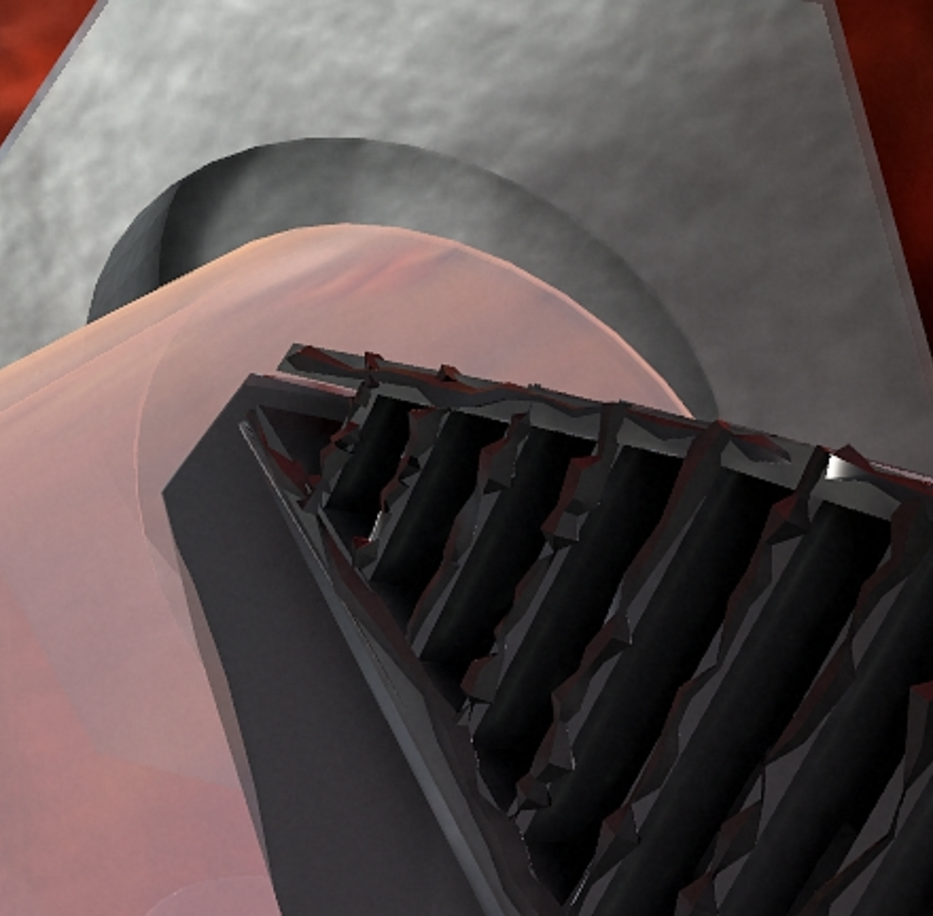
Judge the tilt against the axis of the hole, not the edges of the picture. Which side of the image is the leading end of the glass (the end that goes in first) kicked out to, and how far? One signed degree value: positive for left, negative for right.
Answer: -15°

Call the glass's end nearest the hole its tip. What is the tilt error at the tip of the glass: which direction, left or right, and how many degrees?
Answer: Right, 15°

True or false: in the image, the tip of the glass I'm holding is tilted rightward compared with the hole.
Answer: True

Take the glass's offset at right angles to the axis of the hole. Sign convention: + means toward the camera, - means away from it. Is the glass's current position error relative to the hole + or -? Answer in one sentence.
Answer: The error is -.

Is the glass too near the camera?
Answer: No

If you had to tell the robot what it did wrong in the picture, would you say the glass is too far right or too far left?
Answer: I'd say it's too far right.

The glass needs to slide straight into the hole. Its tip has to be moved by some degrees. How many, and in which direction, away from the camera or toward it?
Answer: 6 degrees, toward the camera.

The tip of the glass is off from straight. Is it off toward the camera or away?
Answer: away
